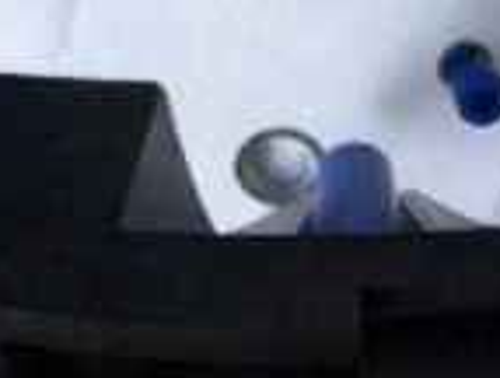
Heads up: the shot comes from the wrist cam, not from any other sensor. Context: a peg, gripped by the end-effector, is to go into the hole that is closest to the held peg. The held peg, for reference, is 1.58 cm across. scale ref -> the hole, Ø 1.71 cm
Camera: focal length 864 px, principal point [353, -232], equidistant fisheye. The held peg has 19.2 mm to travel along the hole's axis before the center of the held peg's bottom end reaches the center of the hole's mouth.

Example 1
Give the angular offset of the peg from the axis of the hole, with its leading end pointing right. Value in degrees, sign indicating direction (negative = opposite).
4
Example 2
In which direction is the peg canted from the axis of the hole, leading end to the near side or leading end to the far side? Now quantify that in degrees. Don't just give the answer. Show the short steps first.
If it were straight, the peg would be seen about 33° from end-on
It's seen about 22° from end-on
Its rear end leans 33 - 22 = 11° to the near side, so its leading end points to the far side
So: far side, 11°
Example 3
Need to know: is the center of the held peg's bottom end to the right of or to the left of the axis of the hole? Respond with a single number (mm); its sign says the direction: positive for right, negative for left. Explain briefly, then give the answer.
Leading end at [354, 175], hole at [281, 168]
Gap along the axis ≈ 19.2 mm
Pushed straight in, it lands at [345, 131]
Its miss has a component of 68.6 px right
Scale that way ≈ 4.32 px/mm
Offset = 68.6 / 4.32 = 15.9 mm
So: 15.9
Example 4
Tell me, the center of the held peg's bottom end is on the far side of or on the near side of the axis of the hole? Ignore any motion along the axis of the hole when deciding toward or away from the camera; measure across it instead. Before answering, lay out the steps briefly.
Leading end at [354, 175], hole at [281, 168]
Gap along the axis ≈ 19.2 mm
Pushed straight in, it lands at [345, 131]
Its miss has a component of 27.9 px to the near side
Scale that way ≈ 3.6 px/mm
Offset = 27.9 / 3.6 = 7.7 mm
So: near side
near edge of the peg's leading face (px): [350, 140]
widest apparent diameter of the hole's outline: 74 px
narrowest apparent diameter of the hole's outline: 60 px
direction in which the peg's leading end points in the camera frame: [-0.02, 0.09, 1.00]
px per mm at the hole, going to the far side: 3.5
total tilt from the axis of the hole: 12°
